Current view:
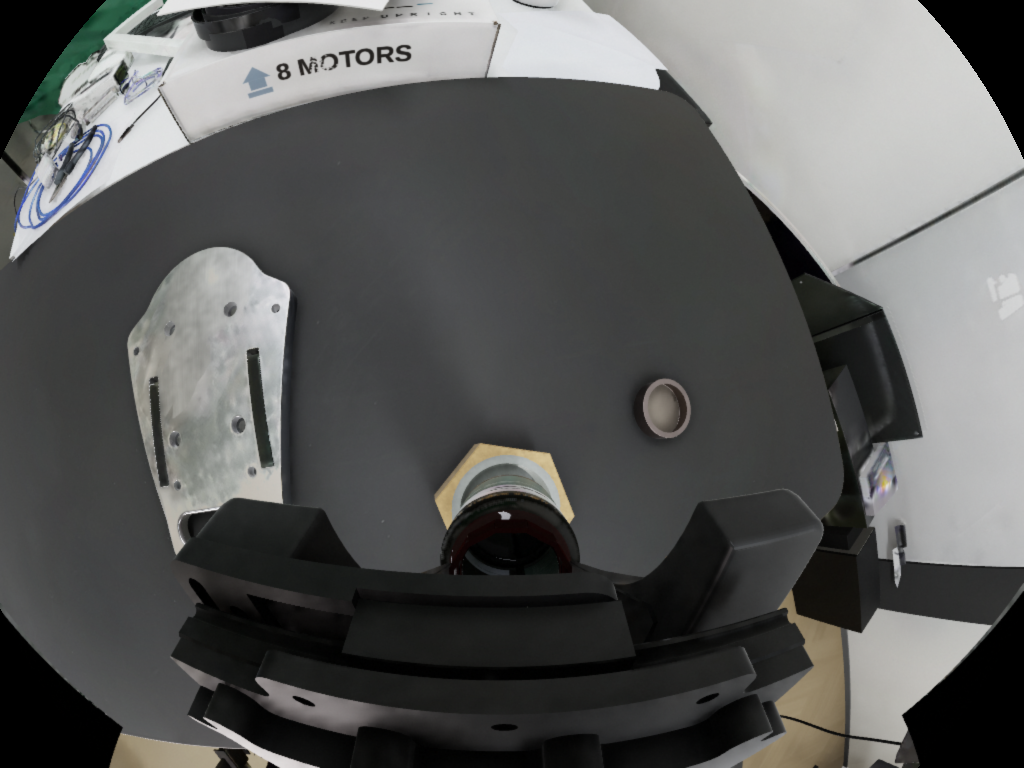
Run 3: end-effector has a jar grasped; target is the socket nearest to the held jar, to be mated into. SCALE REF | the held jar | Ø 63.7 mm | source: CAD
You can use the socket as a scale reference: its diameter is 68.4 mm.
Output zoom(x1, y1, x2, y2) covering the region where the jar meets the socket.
zoom(410, 360, 680, 630)
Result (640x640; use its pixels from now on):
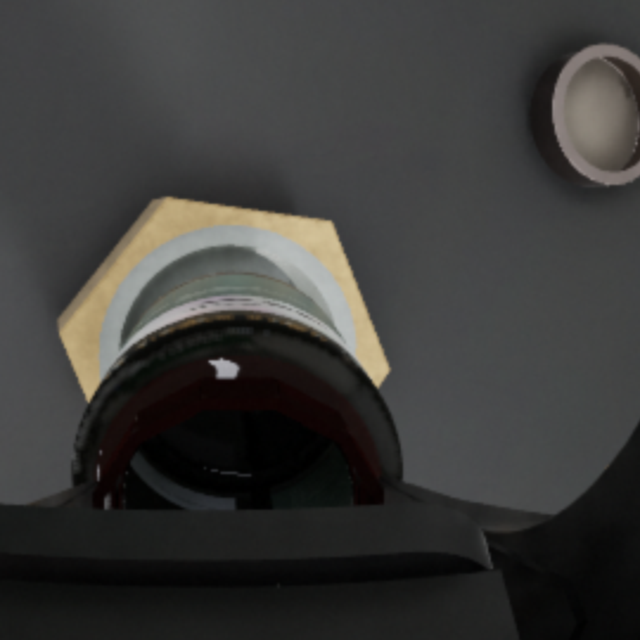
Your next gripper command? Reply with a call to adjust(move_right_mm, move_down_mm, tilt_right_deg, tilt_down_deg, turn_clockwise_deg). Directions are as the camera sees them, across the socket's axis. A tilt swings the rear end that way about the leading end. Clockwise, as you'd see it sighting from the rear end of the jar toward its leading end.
adjust(3.5, -3.8, 11, -4, 0)
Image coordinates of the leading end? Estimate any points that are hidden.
(234, 380)
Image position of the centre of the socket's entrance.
(231, 355)
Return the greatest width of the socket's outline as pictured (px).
222
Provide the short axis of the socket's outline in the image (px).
214
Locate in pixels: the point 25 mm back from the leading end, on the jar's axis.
(235, 402)
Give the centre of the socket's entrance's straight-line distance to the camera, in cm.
28.3 cm
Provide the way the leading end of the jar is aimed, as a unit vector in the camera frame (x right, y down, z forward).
[-0.01, 0.12, 0.99]
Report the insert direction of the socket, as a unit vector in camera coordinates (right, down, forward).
[-0.21, 0.18, 0.96]
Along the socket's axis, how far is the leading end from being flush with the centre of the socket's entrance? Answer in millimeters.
Can't tell exactly from nearly end-on: probably 6 to 35 mm. A look from the side would settle it.
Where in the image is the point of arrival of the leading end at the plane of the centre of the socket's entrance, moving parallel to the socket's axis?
(219, 368)
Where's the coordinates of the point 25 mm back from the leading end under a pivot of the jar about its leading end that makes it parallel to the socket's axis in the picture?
(254, 396)
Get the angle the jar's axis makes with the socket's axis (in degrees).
12
